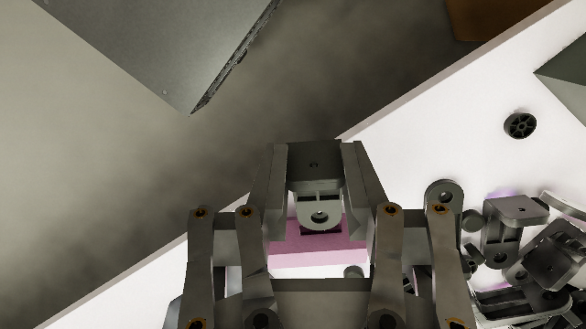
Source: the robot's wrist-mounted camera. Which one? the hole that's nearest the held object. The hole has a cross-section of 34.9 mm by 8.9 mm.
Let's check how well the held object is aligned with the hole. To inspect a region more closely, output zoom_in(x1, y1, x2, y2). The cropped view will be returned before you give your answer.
zoom_in(240, 100, 380, 240)
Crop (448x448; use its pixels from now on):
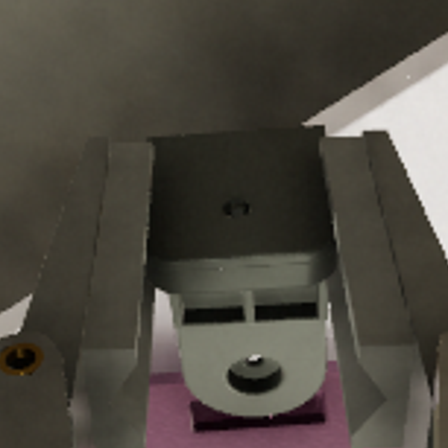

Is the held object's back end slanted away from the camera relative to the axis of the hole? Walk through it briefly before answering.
Leading end at [257, 406]
50 mm back along its center line: [245, 260]
If it were straight, that would be at [248, 304]
The difference has a component of 47.3 px away from the camera
At about 3.94 px/mm, that's 47.3 / 3.94 = 12.0 mm
Its back end leans asin(12.0 / 50) = 14° that way, so its leading end points towards the camera
Answer: yes

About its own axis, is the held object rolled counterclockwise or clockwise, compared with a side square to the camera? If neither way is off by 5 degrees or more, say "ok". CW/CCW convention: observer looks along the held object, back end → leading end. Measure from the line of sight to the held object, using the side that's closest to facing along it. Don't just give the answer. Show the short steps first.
Across its leading end, its midline runs from [230, 407] to [285, 405]
Square to the camera, that would run from [230, 408] to [285, 404]
So it's rolled about 2° clockwise
Answer: ok

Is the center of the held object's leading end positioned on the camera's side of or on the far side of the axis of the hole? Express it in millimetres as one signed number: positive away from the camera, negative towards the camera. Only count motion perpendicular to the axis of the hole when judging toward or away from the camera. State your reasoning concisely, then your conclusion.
Leading end at [257, 406], hole at [257, 411]
Gap along the axis ≈ 3.5 mm
Pushed straight in, it lands at [258, 412]
Its miss has a component of 0.9 px towards the camera
Scale that way ≈ 3.64 px/mm
Offset = 0.9 / 3.64 = 0.2 mm
Answer: -0.2

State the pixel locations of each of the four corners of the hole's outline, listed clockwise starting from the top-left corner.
[188, 400], [324, 390], [328, 422], [189, 433]

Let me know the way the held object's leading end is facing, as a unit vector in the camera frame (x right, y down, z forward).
[0.11, 0.77, 0.63]
